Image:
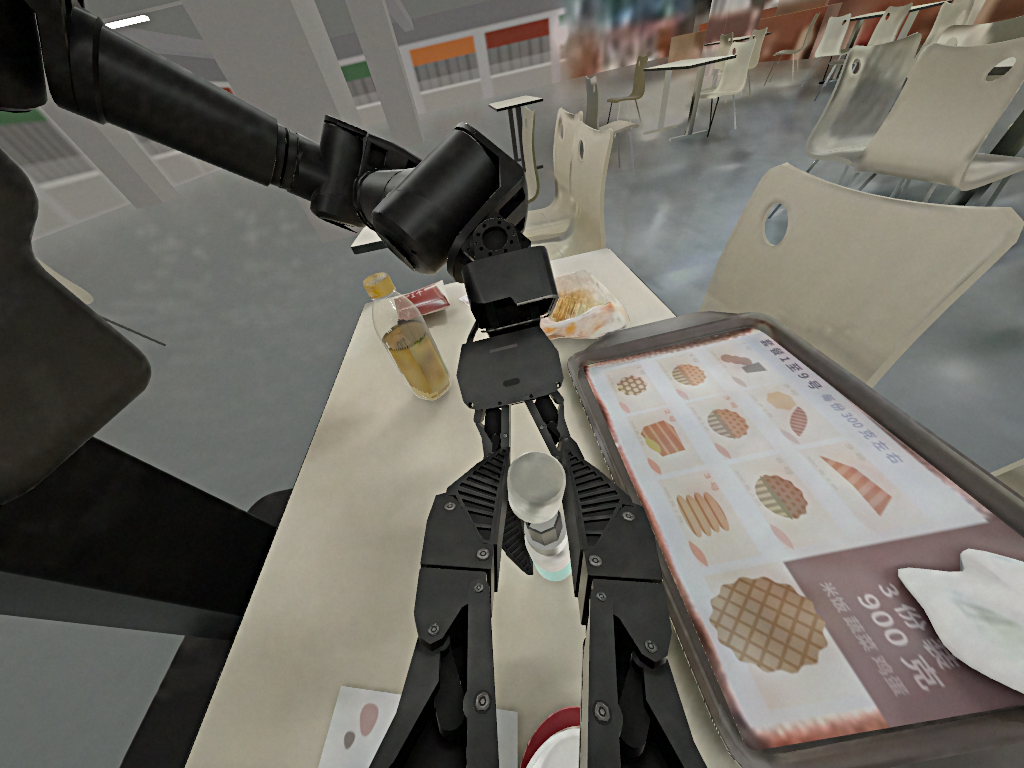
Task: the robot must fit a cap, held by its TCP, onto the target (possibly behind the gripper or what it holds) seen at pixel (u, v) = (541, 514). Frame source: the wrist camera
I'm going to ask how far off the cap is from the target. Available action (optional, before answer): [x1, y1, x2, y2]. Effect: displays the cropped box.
[470, 440, 600, 570]
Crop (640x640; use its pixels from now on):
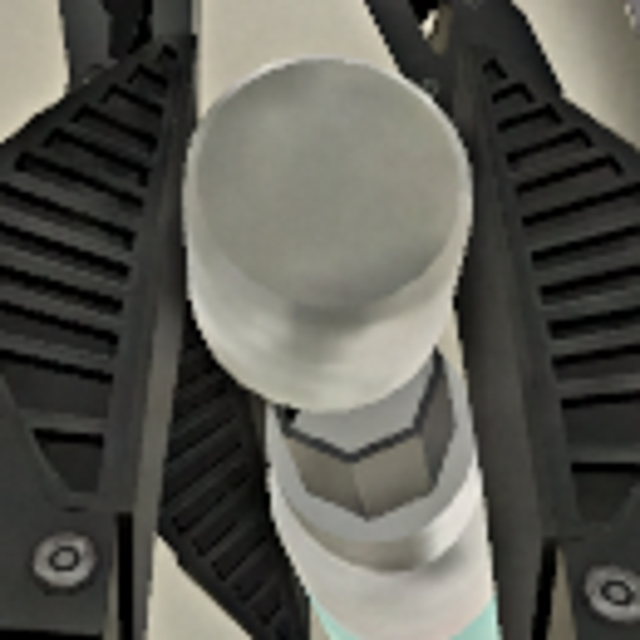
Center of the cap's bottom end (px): x=318, y=275
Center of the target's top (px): x=350, y=365
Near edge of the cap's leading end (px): x=357, y=408
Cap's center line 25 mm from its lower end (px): x=327, y=178
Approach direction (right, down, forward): [0.18, 0.68, 0.71]
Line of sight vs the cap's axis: 22°
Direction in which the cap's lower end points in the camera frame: [0.02, 0.67, 0.74]
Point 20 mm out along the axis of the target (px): x=331, y=303
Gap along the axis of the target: 33.7 mm
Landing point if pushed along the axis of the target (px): x=351, y=384
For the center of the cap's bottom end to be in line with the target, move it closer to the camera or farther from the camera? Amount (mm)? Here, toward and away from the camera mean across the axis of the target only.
Farther, 2.5 mm
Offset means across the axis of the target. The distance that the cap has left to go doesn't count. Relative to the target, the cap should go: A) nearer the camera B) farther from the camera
B
